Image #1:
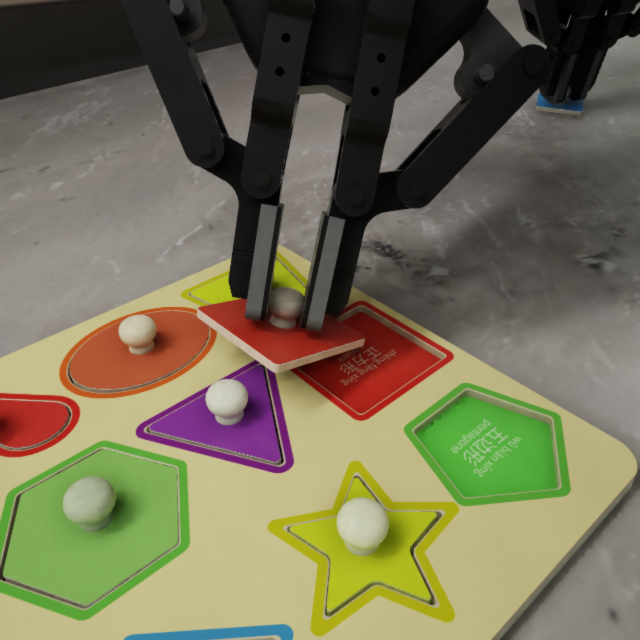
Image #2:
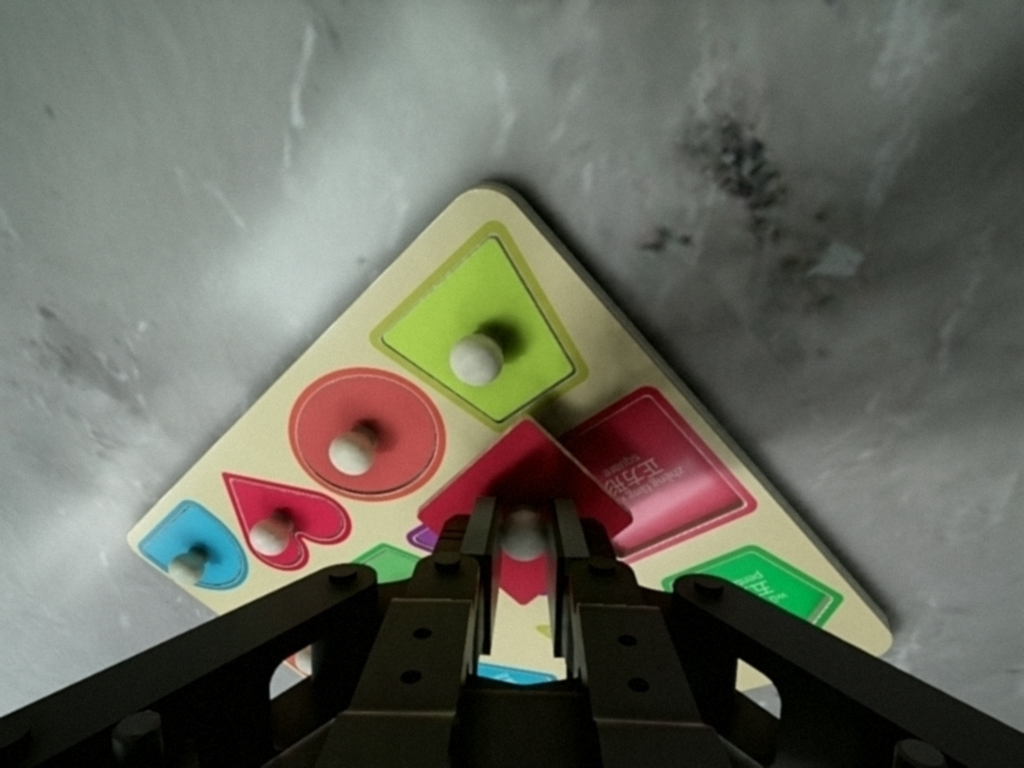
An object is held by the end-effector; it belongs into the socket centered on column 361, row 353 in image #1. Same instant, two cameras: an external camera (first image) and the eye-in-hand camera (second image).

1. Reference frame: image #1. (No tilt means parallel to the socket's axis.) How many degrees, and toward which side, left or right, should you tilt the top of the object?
12 degrees, left
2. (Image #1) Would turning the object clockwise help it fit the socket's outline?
Yes.
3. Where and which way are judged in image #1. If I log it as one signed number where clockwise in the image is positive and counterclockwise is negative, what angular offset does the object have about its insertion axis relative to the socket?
-2°
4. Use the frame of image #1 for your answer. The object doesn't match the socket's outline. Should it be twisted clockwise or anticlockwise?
clockwise
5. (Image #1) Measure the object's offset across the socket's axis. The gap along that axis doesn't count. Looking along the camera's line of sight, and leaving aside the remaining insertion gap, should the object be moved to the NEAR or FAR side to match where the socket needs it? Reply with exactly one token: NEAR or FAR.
FAR
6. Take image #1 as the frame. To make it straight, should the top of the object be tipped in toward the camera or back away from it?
It should be tipped 12 degrees in toward the camera.
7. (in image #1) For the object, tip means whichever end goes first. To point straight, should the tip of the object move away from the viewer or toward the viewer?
away
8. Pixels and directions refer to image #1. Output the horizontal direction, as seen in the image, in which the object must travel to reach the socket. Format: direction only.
right
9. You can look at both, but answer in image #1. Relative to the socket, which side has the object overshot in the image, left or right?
Left
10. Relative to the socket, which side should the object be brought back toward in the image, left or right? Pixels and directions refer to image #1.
Right
